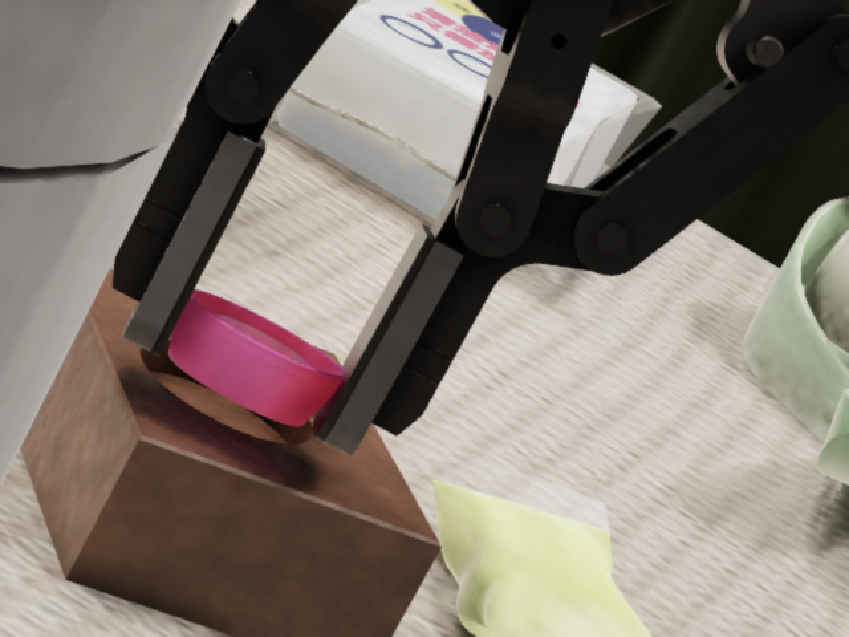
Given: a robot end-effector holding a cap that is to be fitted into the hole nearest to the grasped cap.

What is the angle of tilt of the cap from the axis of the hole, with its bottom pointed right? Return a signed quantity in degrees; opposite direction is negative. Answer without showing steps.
0
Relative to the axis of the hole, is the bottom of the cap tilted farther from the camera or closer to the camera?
closer
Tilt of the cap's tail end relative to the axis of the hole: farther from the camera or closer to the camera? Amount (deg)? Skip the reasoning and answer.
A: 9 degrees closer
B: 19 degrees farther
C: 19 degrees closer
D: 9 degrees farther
D
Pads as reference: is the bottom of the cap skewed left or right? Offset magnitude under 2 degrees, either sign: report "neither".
neither
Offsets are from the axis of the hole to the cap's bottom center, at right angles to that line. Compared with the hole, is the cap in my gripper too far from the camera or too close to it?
It's too close to the camera.
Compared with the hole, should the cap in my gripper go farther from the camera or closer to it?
It should go farther from the camera.
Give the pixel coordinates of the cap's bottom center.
(235, 389)
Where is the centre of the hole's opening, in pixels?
(227, 391)
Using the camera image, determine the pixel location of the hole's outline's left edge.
(141, 346)
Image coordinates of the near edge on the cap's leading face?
(229, 400)
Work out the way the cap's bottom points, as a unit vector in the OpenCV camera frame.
[-0.48, 0.87, 0.11]
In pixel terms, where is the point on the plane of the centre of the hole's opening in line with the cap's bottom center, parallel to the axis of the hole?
(217, 424)
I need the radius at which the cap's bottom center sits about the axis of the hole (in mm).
17.8
